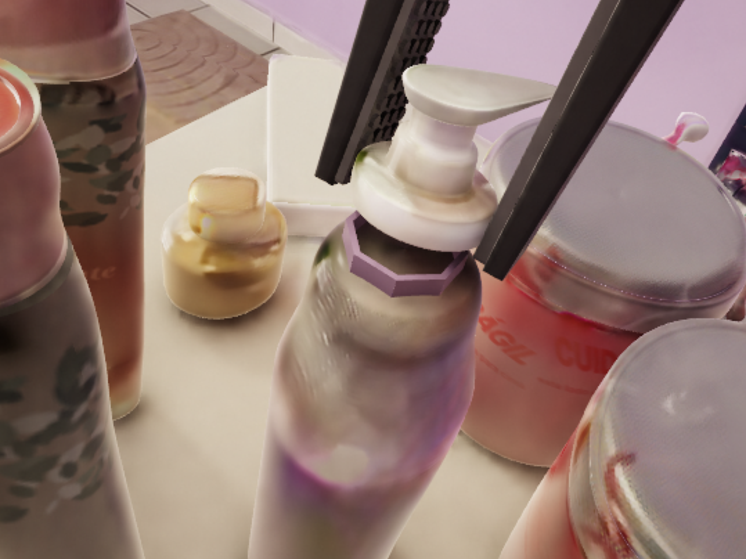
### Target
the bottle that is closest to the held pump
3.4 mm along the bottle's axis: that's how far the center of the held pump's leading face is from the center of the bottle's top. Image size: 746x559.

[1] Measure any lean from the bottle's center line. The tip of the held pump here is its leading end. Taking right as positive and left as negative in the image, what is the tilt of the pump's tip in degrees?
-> -2.9°
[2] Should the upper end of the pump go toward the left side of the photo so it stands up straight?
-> Yes
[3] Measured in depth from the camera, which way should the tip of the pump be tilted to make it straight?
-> Away from the camera
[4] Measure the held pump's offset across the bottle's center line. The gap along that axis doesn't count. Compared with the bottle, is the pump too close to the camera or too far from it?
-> Too far
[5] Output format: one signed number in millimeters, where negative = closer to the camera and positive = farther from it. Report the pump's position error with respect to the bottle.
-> 5
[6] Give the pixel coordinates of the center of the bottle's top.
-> (407, 235)
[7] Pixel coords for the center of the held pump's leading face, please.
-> (420, 209)
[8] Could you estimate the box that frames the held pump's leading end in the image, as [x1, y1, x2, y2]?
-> [348, 170, 490, 253]
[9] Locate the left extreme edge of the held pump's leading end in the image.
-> (349, 186)
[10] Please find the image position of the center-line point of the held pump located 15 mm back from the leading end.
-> (442, 147)
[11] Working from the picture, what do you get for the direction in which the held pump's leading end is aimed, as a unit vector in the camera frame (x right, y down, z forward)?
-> [-0.29, 0.81, 0.50]
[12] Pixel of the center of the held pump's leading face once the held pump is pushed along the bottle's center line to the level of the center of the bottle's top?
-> (417, 221)
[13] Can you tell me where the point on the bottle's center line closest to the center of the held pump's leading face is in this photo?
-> (411, 223)
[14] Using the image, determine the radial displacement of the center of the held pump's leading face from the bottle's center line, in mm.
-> 5
